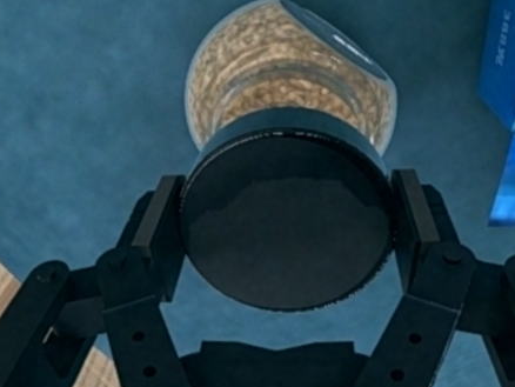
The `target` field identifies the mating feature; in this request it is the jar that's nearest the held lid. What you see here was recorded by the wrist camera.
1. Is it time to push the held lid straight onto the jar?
No. Shift the held lid 1.6 mm to the left and 7.1 mm nearer to the camera. Then guide it straight on.

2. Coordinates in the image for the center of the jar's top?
(287, 152)

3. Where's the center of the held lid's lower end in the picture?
(289, 201)

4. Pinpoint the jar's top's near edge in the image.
(291, 69)

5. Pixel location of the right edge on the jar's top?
(371, 157)

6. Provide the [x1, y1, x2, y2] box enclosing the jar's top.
[205, 71, 371, 221]

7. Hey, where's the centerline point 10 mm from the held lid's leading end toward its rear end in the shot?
(288, 218)

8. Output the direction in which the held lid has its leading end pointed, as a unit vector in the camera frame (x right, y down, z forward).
[0.08, -0.45, 0.89]

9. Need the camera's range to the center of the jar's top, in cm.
16.8 cm

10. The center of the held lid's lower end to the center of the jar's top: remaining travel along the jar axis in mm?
22.4 mm

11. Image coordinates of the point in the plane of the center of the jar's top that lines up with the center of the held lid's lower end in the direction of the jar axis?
(290, 169)

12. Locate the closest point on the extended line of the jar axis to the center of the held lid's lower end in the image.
(285, 182)

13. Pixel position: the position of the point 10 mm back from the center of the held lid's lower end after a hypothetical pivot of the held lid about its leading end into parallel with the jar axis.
(288, 218)
